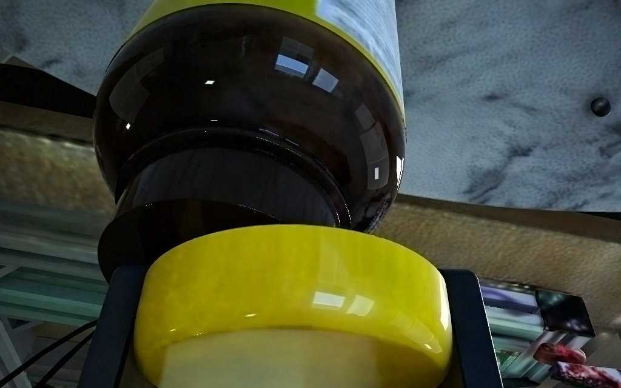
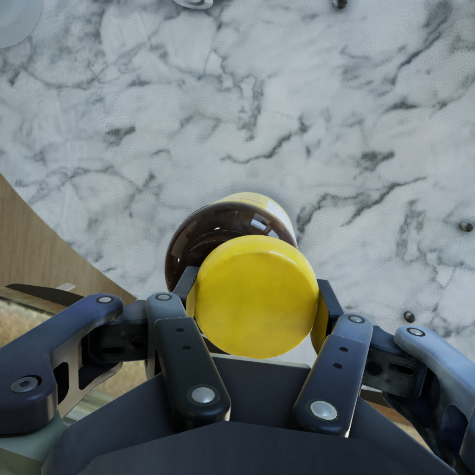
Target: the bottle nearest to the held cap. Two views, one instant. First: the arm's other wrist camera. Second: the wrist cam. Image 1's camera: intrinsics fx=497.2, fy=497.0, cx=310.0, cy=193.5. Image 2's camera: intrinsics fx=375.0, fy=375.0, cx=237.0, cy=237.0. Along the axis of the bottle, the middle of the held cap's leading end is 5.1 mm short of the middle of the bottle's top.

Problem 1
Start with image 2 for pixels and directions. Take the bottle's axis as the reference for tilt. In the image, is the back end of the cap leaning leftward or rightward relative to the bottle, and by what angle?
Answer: Rightward, 6.0°

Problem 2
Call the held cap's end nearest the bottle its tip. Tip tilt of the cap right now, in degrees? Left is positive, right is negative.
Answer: +6.0°

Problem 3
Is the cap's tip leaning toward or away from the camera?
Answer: It's leaning toward the camera.

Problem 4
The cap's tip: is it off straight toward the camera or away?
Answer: Toward, by 8.3°.

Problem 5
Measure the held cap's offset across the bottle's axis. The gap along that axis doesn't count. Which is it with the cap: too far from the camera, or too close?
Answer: Too close to the camera, 7.0 mm.
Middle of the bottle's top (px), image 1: (217, 283)
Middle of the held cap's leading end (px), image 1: (295, 301)
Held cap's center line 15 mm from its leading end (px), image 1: (293, 382)
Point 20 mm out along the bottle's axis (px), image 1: (192, 376)
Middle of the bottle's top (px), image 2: (220, 290)
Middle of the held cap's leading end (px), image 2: (255, 292)
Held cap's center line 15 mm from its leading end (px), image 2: (255, 308)
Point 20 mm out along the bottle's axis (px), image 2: (213, 305)
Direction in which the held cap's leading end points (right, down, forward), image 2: [0.06, -0.33, 0.94]
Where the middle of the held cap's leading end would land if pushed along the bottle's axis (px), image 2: (256, 288)
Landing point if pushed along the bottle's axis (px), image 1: (298, 280)
